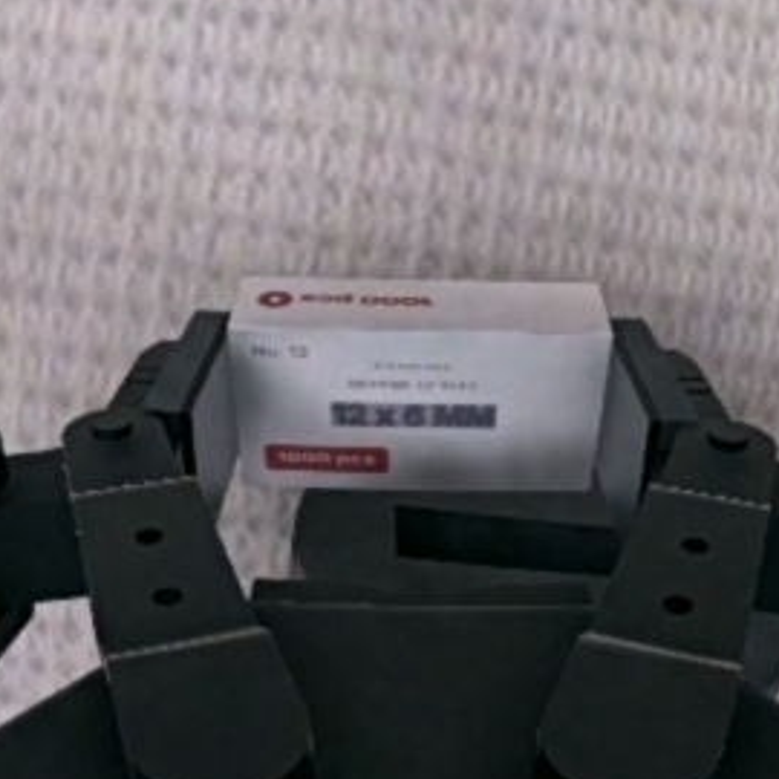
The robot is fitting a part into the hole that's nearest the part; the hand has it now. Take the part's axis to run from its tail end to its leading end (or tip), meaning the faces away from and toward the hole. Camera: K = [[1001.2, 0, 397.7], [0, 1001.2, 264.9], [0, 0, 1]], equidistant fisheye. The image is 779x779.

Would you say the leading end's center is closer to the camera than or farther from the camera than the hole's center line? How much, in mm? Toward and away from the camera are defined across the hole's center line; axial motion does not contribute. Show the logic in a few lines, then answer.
Leading end at [416, 461], hole at [557, 546]
Gap along the axis ≈ 13.4 mm
Pushed straight in, it lands at [403, 529]
Its miss has a component of 17.2 px closer to the camera
Scale that way ≈ 3.1 px/mm
Offset = 17.2 / 3.1 = 5.5 mm
Final answer: closer, 5.5 mm
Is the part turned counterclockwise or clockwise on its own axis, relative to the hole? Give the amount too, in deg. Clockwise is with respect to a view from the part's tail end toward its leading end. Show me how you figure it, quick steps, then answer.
Across its leading end, its midline runs from [248, 456] to [584, 463]
Matched to the hole, that would run from [247, 459] to [583, 460]
So it's rolled about 1° clockwise
Final answer: clockwise, 1°
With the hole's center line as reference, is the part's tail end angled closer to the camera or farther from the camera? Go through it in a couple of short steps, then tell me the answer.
If it were straight, the part would be seen about 61° from end-on
It's seen about 50° from end-on
Its tail end leans 61 - 50 = 11° closer to the camera, so its leading end points farther from the camera
Final answer: closer
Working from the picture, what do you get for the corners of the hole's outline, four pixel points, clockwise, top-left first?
[394, 504], [694, 533], [719, 583], [396, 556]
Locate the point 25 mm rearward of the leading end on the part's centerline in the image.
[419, 332]
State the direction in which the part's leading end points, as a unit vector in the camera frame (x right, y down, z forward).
[-0.01, 0.88, 0.47]
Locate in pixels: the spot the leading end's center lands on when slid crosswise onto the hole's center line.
[575, 480]
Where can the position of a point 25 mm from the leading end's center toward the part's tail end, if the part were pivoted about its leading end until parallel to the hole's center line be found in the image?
[442, 320]
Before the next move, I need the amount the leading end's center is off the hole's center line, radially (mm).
26.8 mm
